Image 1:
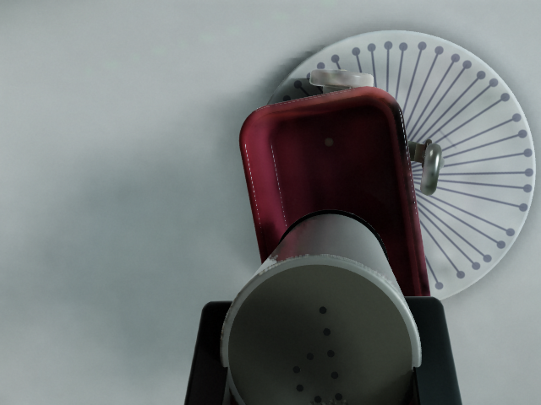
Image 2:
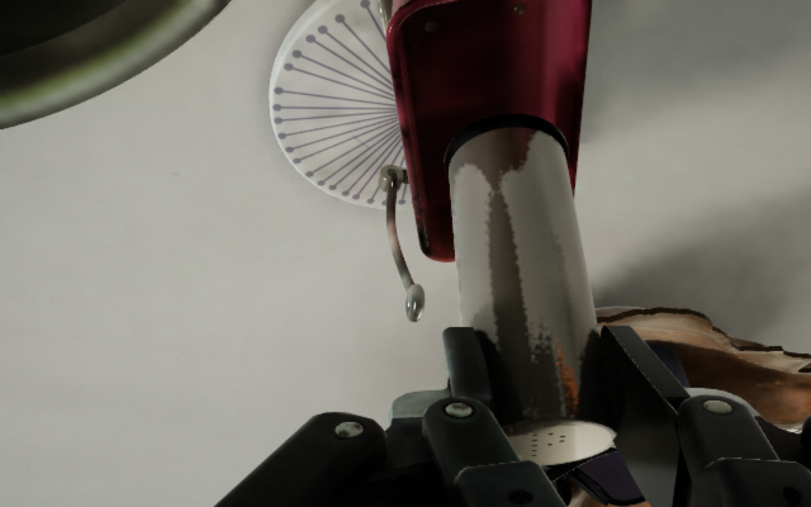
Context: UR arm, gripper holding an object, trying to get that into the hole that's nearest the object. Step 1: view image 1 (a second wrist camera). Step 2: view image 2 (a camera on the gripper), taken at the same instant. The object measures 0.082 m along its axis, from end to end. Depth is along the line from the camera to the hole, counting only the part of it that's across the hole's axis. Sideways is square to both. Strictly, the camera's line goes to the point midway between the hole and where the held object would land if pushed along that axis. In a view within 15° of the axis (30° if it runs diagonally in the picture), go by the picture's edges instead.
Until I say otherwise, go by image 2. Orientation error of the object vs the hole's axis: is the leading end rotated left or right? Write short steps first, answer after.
Leading end at (505, 155)
50 mm back along its center line: (526, 314)
If it were straight, that would be at (551, 303)
The difference has a component of 27.3 px left
At about 4.24 px/mm, that's 27.3 / 4.24 = 6.4 mm
Its rear end leans asin(6.4 / 50) = 7° that way, so its leading end points right
Final answer: Right
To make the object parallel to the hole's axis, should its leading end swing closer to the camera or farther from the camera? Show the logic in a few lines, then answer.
If it were straight, the object would be seen about 47° from end-on
It's seen about 50° from end-on
Its rear end leans 50 - 47 = 3° farther from the camera, so its leading end points closer to the camera
Final answer: Farther
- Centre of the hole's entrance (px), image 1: (339, 261)
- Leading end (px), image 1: (330, 265)
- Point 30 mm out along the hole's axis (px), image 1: (326, 291)
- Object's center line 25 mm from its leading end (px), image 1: (328, 282)
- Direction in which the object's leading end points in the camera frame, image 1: [0.13, -0.06, 0.99]
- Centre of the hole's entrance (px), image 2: (494, 145)
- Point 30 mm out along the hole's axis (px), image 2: (518, 226)
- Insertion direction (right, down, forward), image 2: [-0.14, -0.78, 0.61]
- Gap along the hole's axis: 4.3 mm
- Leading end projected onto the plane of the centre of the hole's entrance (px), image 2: (501, 144)
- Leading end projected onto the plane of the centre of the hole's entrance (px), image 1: (332, 261)
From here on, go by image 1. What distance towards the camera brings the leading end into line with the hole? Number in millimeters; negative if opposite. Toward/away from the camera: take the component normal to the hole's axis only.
1.2
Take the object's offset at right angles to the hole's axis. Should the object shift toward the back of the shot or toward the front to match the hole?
Toward the front
